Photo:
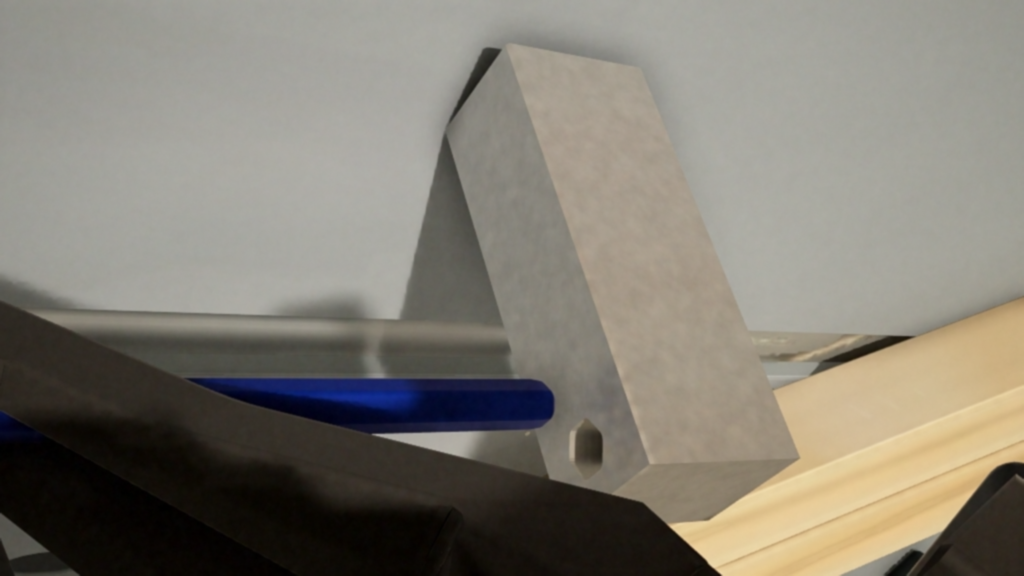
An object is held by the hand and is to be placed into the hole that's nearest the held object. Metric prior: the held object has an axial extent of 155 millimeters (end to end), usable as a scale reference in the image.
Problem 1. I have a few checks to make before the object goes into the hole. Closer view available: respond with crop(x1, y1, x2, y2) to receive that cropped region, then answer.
crop(390, 220, 680, 510)
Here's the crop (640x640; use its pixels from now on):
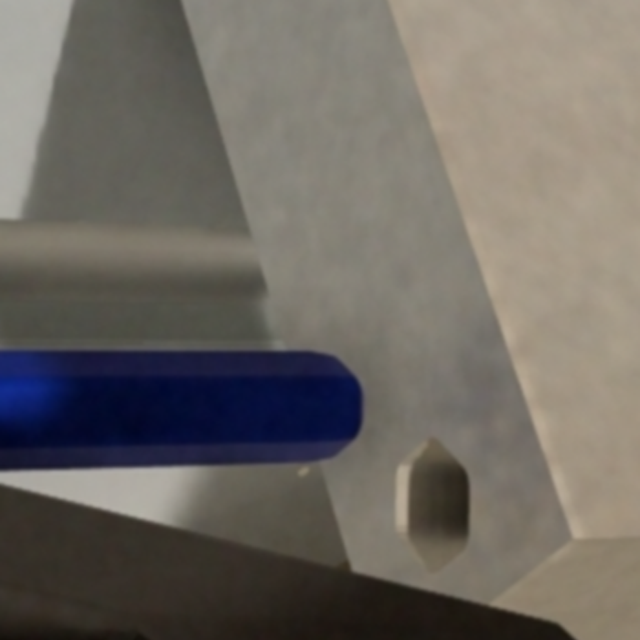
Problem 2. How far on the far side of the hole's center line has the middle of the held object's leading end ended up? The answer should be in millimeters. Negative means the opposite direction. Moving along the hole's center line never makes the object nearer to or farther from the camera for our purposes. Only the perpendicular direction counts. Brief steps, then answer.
Leading end at (347, 406), hole at (431, 505)
Gap along the axis ≈ 5.0 mm
Pushed straight in, it lands at (414, 405)
Its miss has a component of 14.7 px further from the camera
Scale that way ≈ 9.82 px/mm
Offset = 14.7 / 9.82 = 1.5 mm
=> 1.5
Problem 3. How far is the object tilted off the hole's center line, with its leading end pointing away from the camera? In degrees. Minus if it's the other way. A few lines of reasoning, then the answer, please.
If it were straight, the object would be seen about 55° from end-on
It's seen about 53° from end-on
Its rear end leans 55 - 53 = 2° nearer to the camera, so its leading end points further from the camera
=> 2
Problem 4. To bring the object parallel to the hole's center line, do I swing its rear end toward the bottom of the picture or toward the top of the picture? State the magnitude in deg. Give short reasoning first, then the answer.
Leading end at (347, 406)
10 mm back along its center line: (208, 407)
If it were straight, that would be at (205, 407)
The difference has a component of 1.0 px toward the bottom of the picture
At about 17.37 px/mm, that's 1.0 / 17.37 = 0.1 mm
Its rear end leans asin(0.1 / 10) = 1° that way, so its leading end points toward the top of the picture
=> up, 1°
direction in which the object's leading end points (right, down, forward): [0.82, 0.05, 0.57]
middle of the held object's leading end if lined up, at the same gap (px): (363, 507)
